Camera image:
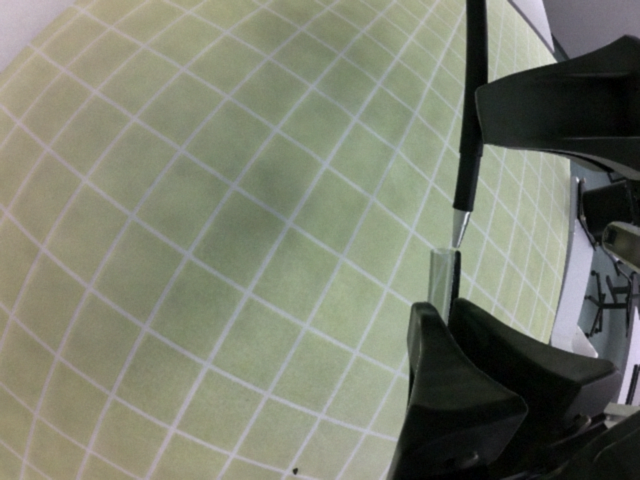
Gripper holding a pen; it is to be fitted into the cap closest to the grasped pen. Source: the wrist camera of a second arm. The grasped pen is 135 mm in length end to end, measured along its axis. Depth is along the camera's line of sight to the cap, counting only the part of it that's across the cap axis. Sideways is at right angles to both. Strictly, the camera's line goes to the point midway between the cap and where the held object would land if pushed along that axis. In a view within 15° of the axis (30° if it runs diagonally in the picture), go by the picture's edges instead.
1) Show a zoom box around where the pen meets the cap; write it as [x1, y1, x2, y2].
[410, 170, 510, 270]
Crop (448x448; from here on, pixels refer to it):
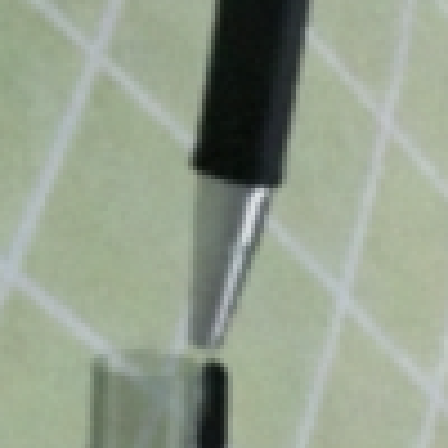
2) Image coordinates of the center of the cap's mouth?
(146, 363)
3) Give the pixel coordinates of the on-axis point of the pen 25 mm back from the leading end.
(253, 67)
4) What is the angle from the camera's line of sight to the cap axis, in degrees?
76°
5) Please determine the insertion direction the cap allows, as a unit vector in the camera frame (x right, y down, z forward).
[0.03, 0.98, 0.20]
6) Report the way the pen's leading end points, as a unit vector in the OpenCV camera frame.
[-0.08, 0.95, 0.30]
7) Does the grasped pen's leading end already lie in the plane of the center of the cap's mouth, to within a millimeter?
yes
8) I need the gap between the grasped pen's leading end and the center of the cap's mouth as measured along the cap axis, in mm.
0.7 mm
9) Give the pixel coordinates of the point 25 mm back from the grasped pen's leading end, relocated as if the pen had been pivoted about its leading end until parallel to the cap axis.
(213, 62)
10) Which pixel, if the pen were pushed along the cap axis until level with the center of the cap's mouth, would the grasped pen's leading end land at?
(202, 353)
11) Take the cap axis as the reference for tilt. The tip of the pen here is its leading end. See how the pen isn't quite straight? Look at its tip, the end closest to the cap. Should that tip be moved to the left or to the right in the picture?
Right
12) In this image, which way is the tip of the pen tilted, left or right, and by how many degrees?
Left, 8 degrees
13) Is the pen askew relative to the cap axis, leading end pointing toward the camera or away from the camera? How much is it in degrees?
away, 2°
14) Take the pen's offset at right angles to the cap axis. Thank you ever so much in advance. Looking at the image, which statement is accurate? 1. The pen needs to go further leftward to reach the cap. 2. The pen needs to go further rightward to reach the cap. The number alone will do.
1
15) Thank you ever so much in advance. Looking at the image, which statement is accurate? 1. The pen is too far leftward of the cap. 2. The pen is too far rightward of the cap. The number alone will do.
2
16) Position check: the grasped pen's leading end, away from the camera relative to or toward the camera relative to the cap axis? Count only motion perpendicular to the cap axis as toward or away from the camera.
away
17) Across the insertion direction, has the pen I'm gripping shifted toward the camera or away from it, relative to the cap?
It has shifted away from the camera.
